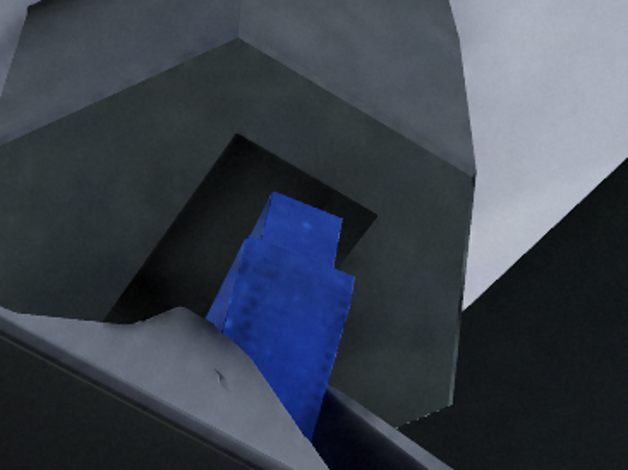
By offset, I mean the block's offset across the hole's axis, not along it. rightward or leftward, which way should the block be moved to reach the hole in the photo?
leftward
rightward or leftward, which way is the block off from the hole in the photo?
rightward
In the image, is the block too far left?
No
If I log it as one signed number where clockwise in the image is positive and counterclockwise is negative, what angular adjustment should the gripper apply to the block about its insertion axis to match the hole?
10°
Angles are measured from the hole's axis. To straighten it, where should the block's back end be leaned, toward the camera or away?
It should be leaned toward the camera.
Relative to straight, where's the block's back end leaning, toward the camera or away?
It's leaning away from the camera.
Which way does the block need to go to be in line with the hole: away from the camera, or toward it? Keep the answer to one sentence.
It needs to go away from the camera.
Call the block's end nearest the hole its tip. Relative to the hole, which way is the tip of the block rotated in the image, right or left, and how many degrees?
Right, 5 degrees
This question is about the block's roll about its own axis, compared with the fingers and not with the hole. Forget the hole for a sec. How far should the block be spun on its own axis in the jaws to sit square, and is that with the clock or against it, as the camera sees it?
10 degrees with the clock
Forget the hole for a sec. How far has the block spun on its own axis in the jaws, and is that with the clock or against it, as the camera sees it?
10 degrees against the clock
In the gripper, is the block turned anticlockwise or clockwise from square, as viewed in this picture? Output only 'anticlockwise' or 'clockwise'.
anticlockwise
